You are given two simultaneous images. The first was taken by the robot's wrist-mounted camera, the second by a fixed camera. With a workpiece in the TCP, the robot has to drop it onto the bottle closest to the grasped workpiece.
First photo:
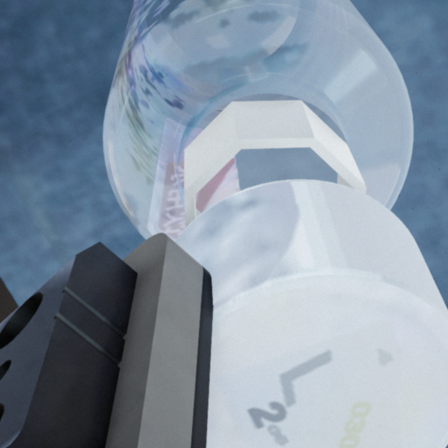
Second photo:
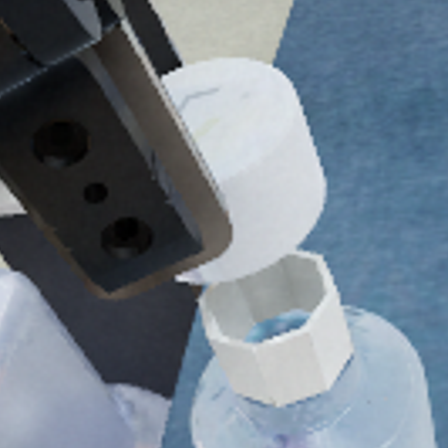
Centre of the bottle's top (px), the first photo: (276, 225)
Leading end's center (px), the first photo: (289, 294)
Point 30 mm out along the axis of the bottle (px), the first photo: (295, 334)
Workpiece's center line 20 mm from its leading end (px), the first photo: (314, 402)
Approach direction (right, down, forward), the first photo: [-0.04, -0.44, 0.90]
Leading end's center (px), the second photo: (232, 211)
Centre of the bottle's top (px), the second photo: (265, 295)
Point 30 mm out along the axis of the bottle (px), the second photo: (214, 172)
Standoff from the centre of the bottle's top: 21.0 mm
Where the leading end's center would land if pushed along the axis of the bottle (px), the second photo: (266, 294)
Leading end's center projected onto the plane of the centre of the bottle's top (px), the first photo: (276, 223)
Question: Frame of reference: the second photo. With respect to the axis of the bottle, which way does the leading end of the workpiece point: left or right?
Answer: Right
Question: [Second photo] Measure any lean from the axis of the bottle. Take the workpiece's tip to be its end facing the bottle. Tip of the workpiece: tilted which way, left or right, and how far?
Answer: 2° to the right
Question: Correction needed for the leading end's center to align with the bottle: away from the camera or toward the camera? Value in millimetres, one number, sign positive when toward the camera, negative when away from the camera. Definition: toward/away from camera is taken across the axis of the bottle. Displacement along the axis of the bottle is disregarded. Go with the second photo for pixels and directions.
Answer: 0.1
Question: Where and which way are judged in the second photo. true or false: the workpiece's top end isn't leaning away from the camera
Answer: true
